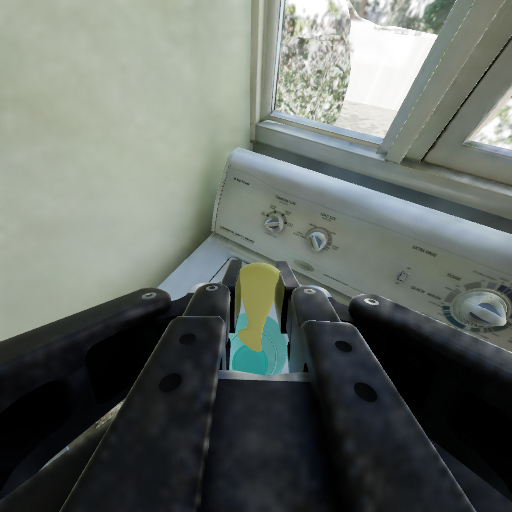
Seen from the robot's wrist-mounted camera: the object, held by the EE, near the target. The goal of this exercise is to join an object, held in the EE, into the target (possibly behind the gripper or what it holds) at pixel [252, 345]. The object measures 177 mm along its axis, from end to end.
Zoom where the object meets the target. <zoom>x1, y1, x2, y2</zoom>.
<zoom>150, 260, 330, 440</zoom>
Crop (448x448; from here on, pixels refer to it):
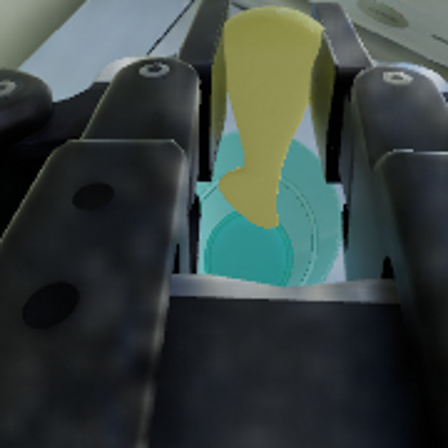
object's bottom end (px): [265, 227]
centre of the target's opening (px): [255, 212]
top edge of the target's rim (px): [256, 130]
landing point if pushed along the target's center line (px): [265, 229]
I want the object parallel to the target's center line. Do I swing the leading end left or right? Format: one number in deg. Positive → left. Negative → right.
1
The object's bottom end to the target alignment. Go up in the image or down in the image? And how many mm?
up, 7.5 mm
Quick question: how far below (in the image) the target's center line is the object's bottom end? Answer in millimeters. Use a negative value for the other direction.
7.5
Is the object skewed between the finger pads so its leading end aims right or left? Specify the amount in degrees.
0°
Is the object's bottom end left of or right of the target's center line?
right
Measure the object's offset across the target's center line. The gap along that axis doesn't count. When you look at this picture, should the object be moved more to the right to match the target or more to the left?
left
